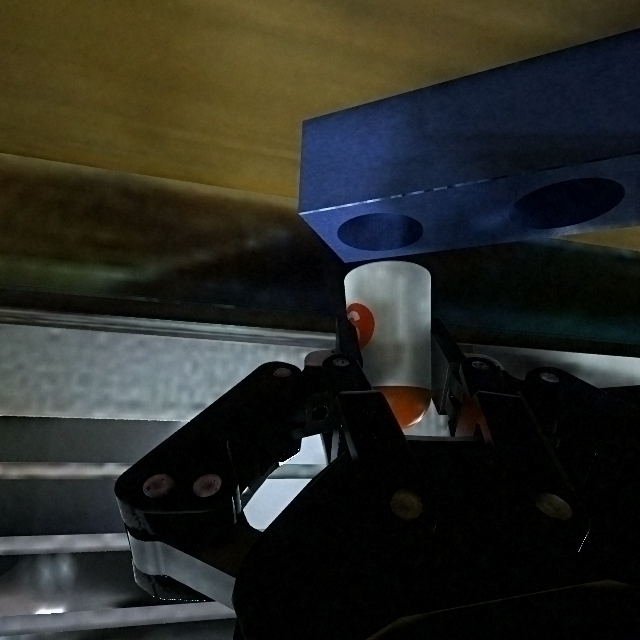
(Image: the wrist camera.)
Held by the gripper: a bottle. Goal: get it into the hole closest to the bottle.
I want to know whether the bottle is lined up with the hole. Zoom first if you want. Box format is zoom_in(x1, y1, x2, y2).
zoom_in(160, 180, 530, 550)
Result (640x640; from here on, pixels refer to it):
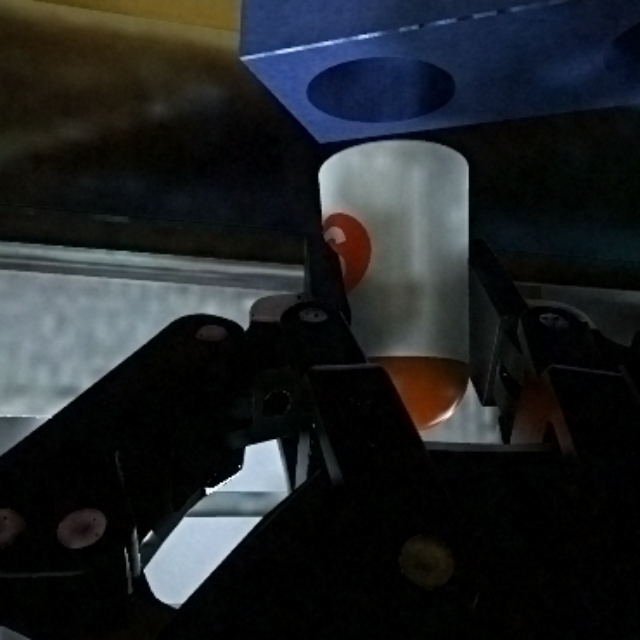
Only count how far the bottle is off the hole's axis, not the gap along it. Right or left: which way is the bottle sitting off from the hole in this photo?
right
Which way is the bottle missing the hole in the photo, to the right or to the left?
It's missing it to the right.
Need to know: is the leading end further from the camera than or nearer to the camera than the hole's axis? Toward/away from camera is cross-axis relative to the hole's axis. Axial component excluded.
Nearer
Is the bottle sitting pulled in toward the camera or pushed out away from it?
Pulled in toward the camera, 13.4 mm.
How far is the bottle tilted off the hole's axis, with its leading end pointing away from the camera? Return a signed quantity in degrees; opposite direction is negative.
4
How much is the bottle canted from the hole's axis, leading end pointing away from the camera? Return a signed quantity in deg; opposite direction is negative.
4
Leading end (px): [392, 171]
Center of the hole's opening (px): [380, 92]
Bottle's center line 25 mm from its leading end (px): [396, 273]
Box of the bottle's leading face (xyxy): [319, 137, 468, 198]
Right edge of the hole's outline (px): [455, 90]
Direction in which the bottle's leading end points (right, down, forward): [0.02, -0.95, 0.31]
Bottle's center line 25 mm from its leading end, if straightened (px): [393, 274]
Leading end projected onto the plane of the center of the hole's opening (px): [391, 68]
